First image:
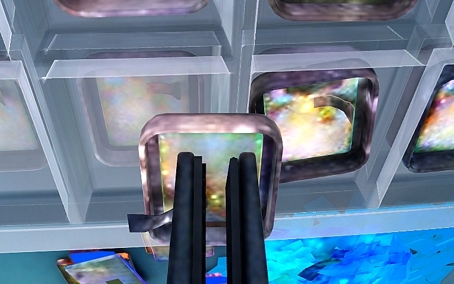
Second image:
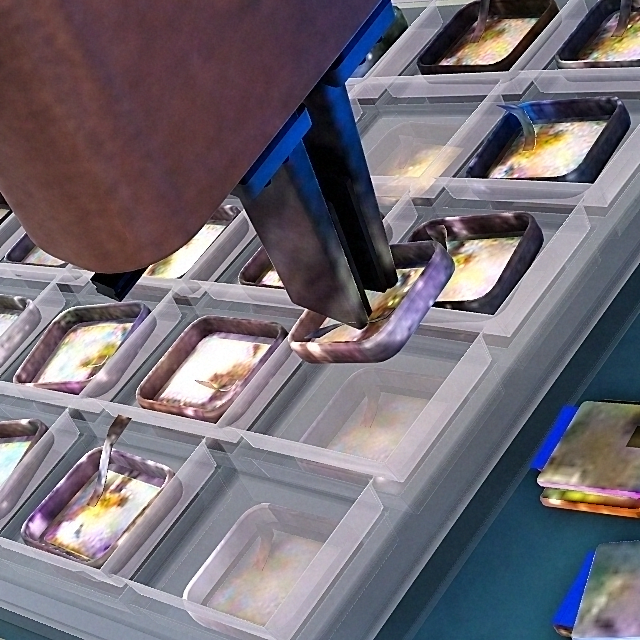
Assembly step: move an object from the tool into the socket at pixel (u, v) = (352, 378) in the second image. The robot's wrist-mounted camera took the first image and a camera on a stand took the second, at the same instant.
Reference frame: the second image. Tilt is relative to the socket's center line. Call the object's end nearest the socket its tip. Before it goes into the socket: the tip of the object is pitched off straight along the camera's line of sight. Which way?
Toward the lens
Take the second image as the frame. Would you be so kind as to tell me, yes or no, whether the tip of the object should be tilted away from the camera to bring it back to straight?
Yes
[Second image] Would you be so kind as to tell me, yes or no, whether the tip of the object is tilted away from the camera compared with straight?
No
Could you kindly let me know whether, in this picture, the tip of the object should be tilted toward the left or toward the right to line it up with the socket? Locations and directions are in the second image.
The tip should be tilted toward the left.
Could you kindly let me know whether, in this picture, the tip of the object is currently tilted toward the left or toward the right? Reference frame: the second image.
The tip is tilted toward the right.
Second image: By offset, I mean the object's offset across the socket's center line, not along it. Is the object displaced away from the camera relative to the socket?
Yes
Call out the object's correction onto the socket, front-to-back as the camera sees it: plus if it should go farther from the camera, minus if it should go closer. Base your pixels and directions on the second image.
-9.7 mm
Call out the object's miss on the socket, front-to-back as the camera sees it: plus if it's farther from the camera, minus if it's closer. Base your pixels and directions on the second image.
+9.7 mm
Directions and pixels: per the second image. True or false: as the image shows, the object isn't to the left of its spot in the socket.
True
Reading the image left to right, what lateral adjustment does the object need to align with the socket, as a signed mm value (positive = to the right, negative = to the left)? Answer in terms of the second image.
-16.9 mm
